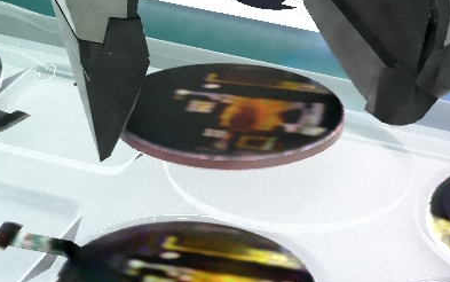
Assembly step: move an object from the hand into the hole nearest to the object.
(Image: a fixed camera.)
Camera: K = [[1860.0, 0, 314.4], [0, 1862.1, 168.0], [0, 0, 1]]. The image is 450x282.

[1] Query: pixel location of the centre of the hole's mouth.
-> (288, 159)
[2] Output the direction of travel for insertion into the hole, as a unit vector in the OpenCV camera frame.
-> [-0.07, 0.87, 0.48]
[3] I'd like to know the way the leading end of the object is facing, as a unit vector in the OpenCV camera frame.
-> [-0.04, 0.90, 0.43]
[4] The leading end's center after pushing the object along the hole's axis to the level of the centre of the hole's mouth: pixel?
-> (226, 151)
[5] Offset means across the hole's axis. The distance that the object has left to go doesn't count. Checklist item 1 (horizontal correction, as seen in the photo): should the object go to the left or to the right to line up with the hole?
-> Right
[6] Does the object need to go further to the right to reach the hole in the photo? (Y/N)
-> Y
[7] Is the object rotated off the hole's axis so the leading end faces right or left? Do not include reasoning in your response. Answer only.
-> right
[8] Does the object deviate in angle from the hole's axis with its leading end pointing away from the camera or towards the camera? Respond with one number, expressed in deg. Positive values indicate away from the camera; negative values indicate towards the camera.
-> -3.2
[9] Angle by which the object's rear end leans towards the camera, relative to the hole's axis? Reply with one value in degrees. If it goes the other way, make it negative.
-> -3.2
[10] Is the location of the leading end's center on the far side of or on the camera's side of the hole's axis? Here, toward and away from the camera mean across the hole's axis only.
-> far side
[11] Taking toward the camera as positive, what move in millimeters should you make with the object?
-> 1.9 mm
